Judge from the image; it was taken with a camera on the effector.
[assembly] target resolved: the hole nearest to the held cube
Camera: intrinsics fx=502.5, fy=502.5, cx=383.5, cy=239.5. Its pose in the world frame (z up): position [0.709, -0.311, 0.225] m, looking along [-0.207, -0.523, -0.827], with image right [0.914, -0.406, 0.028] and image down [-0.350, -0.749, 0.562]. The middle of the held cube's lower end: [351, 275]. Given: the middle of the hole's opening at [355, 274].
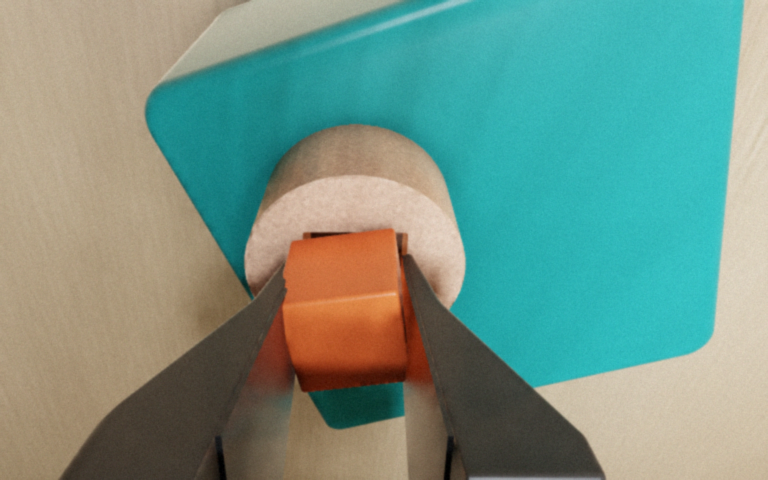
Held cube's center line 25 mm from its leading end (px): [347, 334]
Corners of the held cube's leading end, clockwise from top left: [290, 239], [394, 226], [406, 309], [313, 320]
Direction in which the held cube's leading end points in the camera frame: [-0.01, -0.53, 0.85]
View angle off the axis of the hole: 38 deg
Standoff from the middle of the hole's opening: 2.5 mm
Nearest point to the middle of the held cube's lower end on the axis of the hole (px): [355, 280]
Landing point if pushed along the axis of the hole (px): [351, 270]

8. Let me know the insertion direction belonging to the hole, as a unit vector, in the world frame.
[0.00, 0.00, -1.00]

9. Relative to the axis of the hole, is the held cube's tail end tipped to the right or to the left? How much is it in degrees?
Left, 1 deg

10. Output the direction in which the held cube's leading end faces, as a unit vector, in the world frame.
[0.00, -0.04, -1.00]

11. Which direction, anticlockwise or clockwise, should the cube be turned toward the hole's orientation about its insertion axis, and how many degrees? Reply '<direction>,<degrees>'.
clockwise,9

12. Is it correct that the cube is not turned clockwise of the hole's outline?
Yes

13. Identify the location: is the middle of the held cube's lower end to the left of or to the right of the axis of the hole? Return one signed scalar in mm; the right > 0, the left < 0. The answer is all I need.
-1.3

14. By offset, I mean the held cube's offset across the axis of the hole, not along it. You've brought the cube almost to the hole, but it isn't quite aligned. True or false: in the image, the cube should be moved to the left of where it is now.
False

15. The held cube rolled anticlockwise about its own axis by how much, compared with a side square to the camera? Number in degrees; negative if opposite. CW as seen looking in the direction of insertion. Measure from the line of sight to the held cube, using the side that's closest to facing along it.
13

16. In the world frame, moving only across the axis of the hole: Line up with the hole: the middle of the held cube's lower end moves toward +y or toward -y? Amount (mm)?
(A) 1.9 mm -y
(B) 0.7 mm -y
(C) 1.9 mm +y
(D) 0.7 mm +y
A

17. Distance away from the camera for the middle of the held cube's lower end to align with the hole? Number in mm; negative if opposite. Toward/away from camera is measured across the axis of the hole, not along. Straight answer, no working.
1.5
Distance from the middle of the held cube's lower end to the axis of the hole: 2.0 mm
